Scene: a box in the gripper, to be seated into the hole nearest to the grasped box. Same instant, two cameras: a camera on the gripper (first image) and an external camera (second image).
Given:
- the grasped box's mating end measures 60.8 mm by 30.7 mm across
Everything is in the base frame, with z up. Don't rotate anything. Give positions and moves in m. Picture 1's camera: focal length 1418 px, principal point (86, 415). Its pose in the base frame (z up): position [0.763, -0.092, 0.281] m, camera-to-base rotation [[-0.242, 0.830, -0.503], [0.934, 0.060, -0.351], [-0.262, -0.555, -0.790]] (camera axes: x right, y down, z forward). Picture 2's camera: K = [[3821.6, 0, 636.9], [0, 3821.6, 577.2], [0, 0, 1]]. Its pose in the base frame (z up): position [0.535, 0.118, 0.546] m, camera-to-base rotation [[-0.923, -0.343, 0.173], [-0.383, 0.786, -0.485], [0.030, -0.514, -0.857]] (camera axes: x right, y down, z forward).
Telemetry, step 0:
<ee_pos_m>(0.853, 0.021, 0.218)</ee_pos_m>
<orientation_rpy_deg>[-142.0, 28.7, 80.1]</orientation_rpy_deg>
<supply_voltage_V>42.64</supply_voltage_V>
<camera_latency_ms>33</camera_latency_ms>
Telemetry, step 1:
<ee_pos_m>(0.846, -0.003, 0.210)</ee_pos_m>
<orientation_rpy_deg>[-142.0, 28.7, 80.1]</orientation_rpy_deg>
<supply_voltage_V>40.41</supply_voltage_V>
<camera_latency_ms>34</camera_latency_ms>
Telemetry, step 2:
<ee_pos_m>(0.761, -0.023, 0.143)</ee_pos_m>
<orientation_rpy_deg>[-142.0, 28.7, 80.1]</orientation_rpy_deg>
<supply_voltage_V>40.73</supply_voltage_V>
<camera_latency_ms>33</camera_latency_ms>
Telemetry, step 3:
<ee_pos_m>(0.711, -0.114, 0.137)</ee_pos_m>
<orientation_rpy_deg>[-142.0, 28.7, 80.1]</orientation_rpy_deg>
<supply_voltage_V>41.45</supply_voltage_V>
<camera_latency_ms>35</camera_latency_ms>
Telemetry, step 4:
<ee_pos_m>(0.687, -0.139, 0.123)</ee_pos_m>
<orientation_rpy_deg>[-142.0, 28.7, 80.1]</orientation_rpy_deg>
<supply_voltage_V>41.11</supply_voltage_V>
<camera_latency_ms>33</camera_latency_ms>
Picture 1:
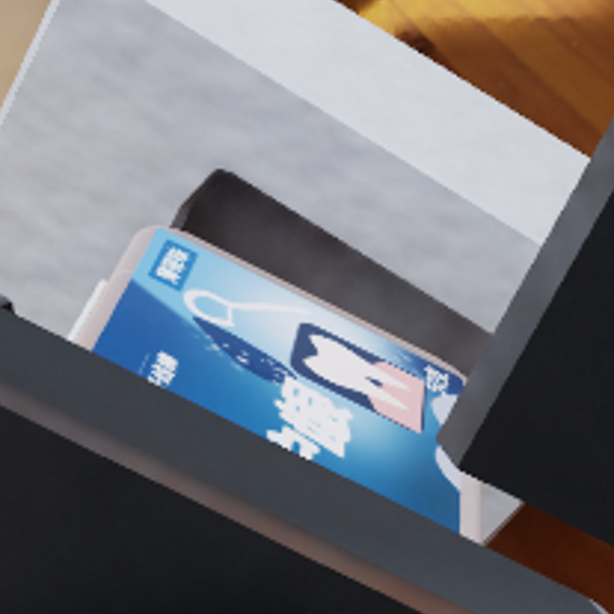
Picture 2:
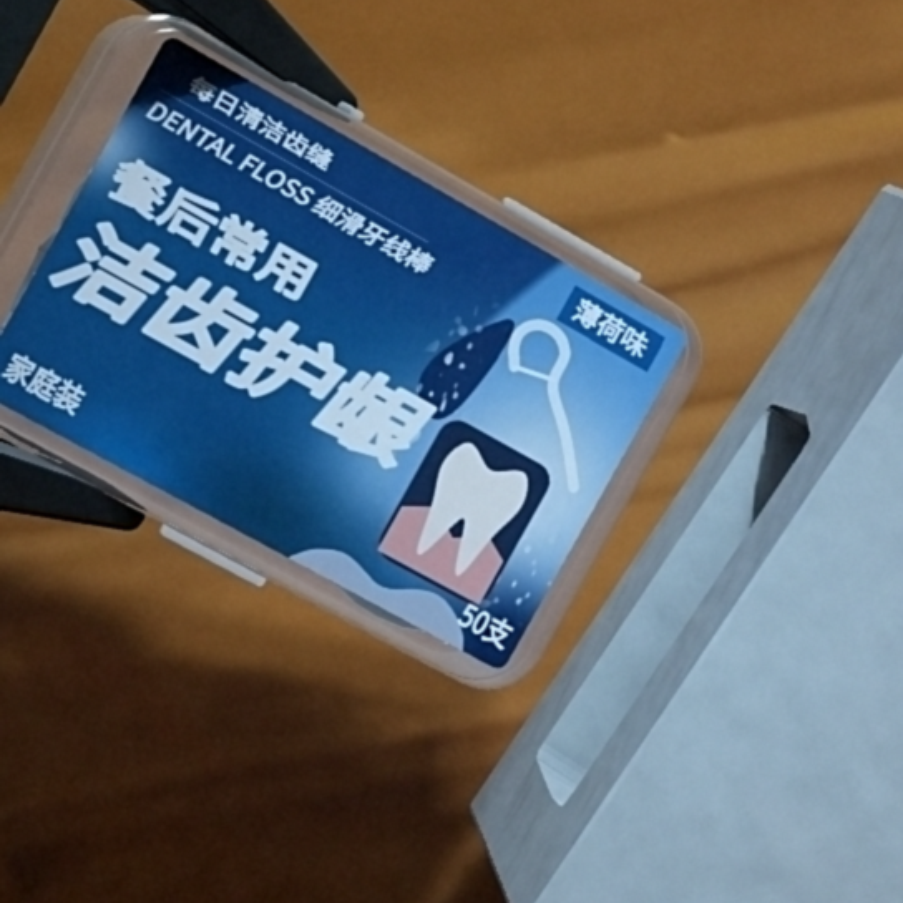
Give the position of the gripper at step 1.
(0.846, -0.003, 0.210)

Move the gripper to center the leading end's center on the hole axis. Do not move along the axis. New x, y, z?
(0.688, -0.134, 0.121)
